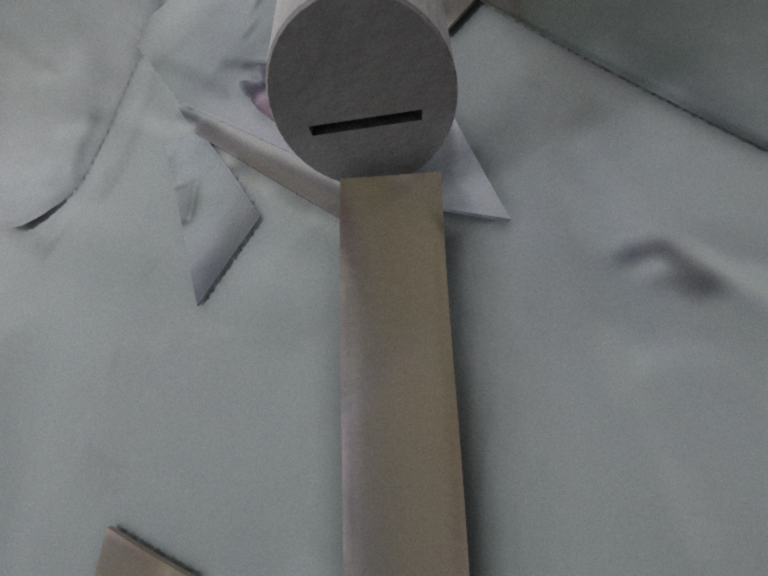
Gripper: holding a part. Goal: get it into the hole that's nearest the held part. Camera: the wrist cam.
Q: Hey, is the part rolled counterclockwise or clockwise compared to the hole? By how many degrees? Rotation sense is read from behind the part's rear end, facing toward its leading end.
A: 0°

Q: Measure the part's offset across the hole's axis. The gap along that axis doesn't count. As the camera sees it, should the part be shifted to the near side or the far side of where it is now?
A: the near side

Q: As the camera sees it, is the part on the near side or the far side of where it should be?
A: the far side

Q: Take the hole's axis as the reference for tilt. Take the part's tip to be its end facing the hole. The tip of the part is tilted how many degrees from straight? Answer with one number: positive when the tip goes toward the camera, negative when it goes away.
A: +7°

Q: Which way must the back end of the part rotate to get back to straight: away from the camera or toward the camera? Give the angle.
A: Toward the camera, 7°

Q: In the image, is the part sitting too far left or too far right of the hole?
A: Right

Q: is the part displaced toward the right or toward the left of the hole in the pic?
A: toward the right
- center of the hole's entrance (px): [364, 123]
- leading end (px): [389, 174]
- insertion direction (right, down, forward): [-0.04, -0.95, 0.30]
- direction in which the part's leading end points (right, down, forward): [-0.04, -0.98, 0.17]
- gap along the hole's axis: 9.7 mm
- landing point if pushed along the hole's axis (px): [388, 147]
